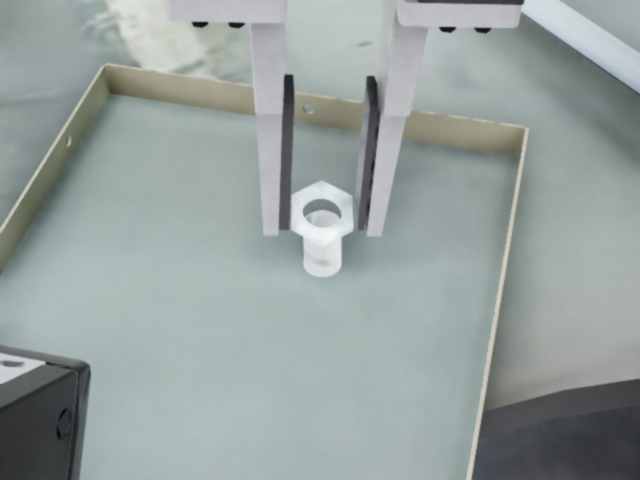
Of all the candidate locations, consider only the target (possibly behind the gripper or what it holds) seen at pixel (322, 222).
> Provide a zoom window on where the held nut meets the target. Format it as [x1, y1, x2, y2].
[270, 170, 370, 270]
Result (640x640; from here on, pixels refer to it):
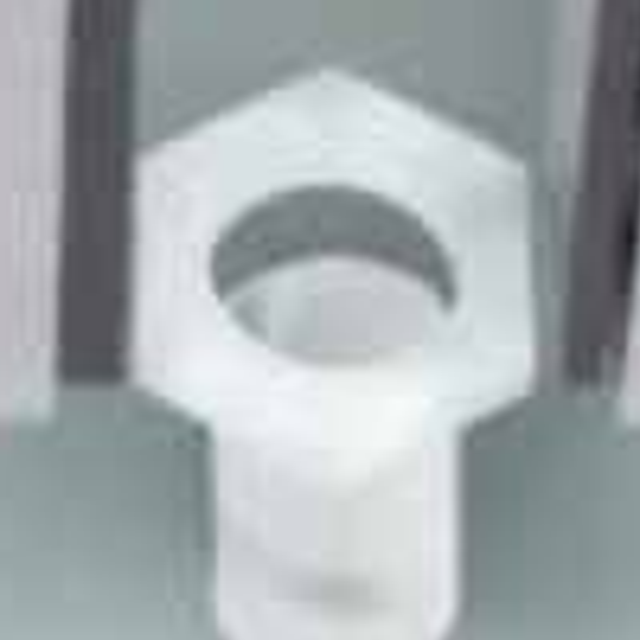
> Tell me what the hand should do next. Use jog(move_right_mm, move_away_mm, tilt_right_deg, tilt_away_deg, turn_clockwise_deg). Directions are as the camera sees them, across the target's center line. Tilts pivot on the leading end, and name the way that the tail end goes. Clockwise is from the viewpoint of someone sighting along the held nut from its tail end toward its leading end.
jog(0.1, 0.6, -5, 15, 0)
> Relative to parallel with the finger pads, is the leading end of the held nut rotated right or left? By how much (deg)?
Left, 1 degree
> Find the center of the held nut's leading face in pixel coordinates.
[330, 295]
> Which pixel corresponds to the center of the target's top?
[333, 334]
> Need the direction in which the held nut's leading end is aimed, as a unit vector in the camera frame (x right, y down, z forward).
[-0.07, 0.46, 0.88]
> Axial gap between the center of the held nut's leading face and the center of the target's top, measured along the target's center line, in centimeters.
0.32 cm
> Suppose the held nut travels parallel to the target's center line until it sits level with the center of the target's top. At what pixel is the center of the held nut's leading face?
[331, 345]
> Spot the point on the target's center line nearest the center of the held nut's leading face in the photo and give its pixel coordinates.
[332, 285]
